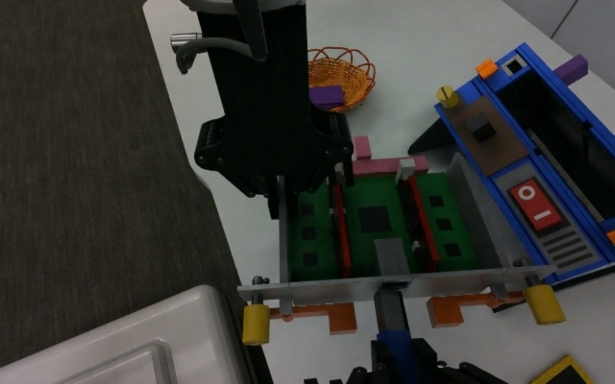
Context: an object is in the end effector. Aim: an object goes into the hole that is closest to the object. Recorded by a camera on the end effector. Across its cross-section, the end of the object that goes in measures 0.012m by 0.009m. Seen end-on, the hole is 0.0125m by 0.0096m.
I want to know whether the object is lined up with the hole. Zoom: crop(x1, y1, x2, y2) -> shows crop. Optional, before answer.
crop(320, 230, 450, 360)
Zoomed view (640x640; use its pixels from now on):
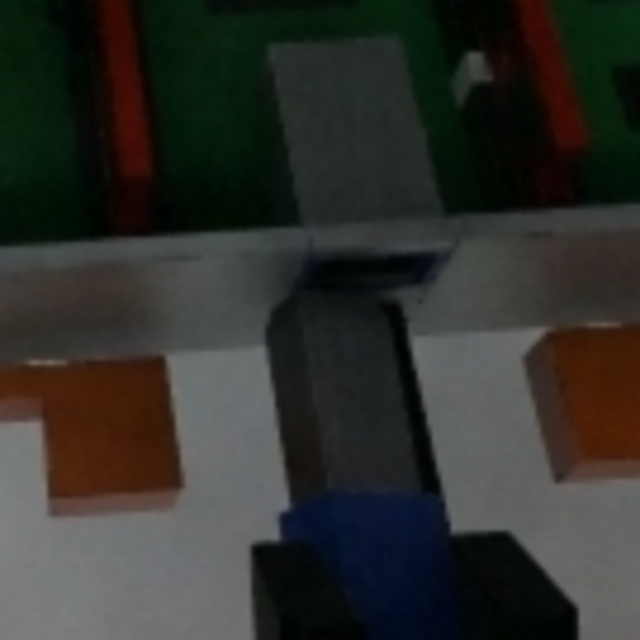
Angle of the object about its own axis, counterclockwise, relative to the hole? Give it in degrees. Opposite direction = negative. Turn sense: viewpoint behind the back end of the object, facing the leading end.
-21.0
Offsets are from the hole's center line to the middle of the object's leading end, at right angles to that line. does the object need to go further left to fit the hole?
no
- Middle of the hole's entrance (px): (370, 273)
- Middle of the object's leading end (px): (321, 301)
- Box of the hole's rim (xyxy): [309, 255, 433, 290]
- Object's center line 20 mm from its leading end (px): (351, 476)
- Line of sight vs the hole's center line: 72.5 degrees
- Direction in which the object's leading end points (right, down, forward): [-0.04, -0.82, 0.58]
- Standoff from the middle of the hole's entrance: 3 mm
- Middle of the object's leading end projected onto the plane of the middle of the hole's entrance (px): (317, 279)
